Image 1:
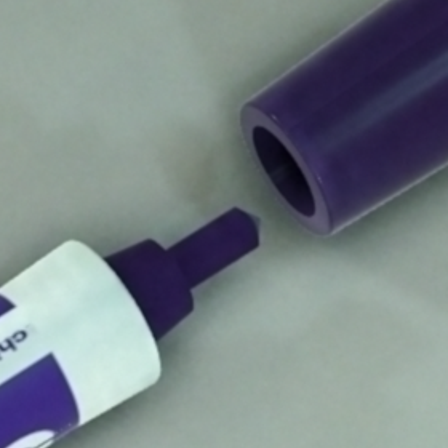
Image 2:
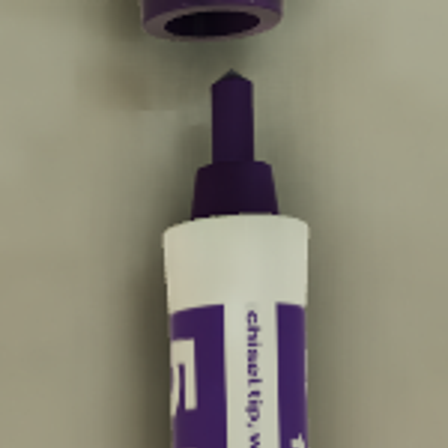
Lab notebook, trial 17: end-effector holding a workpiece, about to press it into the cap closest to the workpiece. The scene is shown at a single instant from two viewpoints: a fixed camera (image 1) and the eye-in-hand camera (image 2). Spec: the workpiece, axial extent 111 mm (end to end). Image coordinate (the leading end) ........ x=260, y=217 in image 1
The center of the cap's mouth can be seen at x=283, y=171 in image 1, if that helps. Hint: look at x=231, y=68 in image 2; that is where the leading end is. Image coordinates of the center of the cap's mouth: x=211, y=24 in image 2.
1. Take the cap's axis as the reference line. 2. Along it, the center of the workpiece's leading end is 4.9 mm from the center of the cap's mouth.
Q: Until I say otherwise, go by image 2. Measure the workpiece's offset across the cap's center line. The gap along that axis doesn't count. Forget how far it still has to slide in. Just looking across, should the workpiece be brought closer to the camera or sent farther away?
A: closer
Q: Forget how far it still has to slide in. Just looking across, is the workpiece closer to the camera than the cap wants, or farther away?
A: farther away
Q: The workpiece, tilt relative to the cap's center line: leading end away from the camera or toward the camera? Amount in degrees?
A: 4° away
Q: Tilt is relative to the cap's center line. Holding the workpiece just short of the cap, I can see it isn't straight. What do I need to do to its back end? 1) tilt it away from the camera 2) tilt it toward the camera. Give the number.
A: 1
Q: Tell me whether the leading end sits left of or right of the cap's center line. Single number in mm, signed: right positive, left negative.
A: 2.3
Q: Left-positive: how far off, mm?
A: -2.3 mm
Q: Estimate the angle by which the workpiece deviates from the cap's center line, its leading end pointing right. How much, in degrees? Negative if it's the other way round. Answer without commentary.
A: -1
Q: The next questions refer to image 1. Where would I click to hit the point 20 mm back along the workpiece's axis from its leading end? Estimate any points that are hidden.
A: x=106, y=315
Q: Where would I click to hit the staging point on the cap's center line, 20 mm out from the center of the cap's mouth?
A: x=129, y=273
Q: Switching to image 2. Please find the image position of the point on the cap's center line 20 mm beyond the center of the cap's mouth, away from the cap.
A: x=212, y=197
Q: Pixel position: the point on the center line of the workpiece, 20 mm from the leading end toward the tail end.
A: x=235, y=237
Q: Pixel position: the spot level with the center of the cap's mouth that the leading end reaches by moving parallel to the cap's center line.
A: x=231, y=26
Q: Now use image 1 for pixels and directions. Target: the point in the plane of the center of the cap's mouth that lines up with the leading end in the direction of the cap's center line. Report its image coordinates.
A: x=297, y=193
